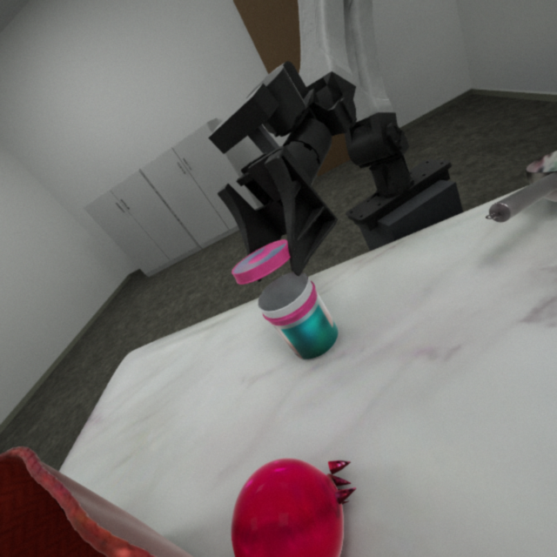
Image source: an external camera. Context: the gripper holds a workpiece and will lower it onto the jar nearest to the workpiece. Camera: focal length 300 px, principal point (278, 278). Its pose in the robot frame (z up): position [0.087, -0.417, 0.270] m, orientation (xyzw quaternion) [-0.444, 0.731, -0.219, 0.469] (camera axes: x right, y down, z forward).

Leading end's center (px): (264, 265)
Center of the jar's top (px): (282, 290)
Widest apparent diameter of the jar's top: 58 px
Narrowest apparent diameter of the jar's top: 29 px
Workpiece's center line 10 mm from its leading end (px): (260, 258)
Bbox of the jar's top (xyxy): [257, 271, 308, 311]
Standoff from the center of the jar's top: 39.5 mm
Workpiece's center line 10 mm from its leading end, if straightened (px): (260, 259)
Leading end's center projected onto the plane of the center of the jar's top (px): (281, 290)
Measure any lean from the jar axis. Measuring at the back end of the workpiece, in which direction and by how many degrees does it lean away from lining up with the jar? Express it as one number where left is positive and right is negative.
-3.5°
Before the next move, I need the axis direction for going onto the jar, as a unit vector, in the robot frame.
[0.00, 0.00, -1.00]
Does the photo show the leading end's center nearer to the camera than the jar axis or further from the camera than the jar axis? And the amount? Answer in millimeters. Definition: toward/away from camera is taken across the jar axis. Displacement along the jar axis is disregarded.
Can't tell exactly from this view: somewhere between 4.0 mm nearer and 7.0 mm further. A closer look or another angle would help.
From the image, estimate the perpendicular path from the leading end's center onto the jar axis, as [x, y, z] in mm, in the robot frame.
[-0.3, -0.7, 0.0]
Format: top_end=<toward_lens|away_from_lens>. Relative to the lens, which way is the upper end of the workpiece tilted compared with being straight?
top_end=away_from_lens
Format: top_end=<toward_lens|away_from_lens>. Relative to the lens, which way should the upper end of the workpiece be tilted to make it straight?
top_end=toward_lens
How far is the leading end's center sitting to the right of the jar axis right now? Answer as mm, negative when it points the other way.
-0.6
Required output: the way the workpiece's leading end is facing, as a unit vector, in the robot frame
[-0.16, 0.04, -0.99]
